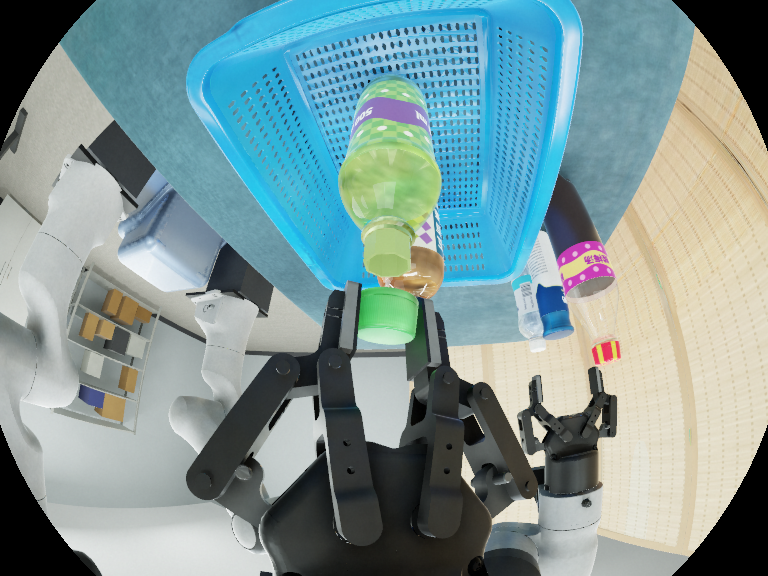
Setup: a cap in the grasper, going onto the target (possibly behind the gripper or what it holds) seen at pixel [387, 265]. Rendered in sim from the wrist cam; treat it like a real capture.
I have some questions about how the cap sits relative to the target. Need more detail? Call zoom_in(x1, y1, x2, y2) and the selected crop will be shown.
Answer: zoom_in(310, 220, 440, 350)
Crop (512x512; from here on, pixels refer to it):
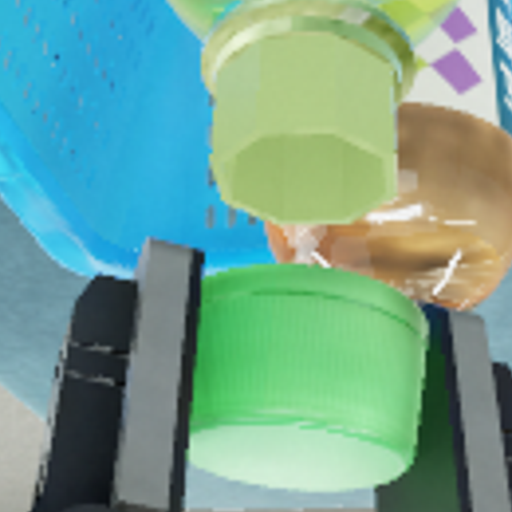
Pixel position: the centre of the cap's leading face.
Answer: (303, 318)
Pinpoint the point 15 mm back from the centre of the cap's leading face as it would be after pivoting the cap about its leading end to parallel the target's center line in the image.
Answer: (300, 432)
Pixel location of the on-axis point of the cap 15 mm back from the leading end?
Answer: (292, 432)
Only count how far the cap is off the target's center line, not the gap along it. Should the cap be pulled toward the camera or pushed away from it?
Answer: pulled
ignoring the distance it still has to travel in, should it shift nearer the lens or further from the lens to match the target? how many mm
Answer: nearer the lens, 2.5 mm
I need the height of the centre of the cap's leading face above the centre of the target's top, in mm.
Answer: 18.6 mm
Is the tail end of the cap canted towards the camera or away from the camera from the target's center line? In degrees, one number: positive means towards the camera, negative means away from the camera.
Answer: -1
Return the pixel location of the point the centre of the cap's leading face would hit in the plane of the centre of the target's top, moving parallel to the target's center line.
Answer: (308, 190)
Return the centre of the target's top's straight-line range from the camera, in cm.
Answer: 14.4 cm
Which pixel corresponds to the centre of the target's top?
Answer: (305, 180)
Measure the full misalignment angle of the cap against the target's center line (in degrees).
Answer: 4°
